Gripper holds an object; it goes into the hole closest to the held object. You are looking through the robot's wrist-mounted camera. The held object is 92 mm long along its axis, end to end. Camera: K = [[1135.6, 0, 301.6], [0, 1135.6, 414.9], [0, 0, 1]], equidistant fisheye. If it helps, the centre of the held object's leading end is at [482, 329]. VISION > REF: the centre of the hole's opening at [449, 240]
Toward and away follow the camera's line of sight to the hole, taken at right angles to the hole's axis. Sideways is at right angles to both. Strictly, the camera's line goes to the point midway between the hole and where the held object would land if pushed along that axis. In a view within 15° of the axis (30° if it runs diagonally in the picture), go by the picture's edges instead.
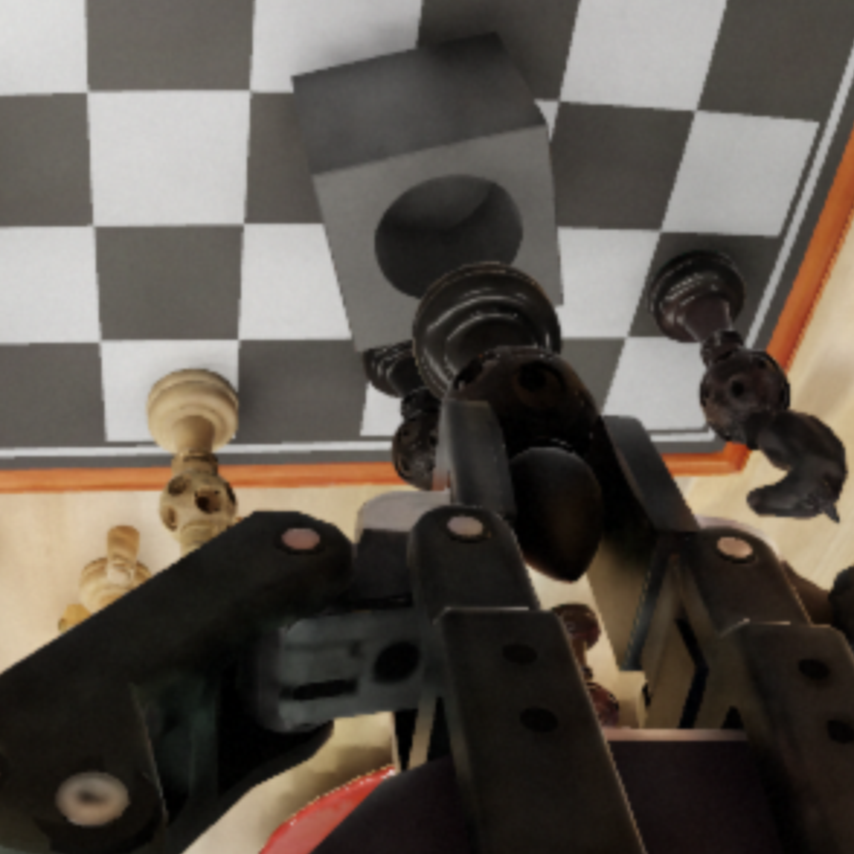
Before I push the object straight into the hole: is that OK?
Not yet. Tilt the object's back end 20° further from the camera, pivoting on its leading end. Then push it straight in.

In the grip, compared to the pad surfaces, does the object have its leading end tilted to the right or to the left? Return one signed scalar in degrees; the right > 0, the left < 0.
-2

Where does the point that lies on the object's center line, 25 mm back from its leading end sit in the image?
[499, 379]

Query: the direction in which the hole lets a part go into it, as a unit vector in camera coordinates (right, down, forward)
[-0.10, -0.69, 0.71]

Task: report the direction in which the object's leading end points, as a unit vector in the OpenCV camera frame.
[0.02, -0.42, 0.91]

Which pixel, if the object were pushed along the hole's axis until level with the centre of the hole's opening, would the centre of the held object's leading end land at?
[450, 238]

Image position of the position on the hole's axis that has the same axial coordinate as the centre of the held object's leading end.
[480, 331]
